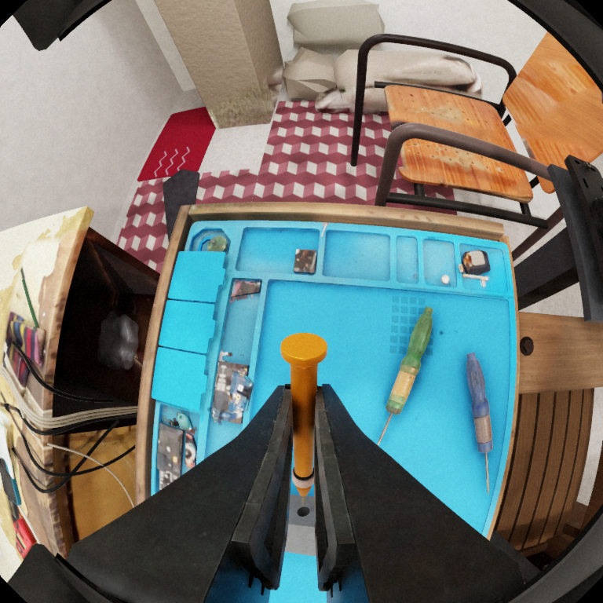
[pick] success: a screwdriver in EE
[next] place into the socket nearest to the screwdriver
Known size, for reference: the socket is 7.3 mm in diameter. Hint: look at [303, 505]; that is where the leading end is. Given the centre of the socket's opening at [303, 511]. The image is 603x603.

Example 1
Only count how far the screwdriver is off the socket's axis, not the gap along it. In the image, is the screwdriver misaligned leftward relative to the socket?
No
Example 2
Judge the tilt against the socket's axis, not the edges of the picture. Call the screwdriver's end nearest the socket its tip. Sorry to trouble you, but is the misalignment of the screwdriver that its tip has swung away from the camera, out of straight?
Yes
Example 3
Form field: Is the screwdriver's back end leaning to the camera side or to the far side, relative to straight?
The back end leans 17° to the camera side.
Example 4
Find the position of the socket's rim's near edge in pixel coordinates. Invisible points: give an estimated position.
[305, 516]
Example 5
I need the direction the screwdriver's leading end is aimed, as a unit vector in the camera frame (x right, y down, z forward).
[0.00, 0.90, 0.43]
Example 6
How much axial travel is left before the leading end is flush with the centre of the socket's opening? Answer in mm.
6.8 mm
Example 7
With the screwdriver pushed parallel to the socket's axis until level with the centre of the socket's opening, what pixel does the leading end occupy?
[306, 512]
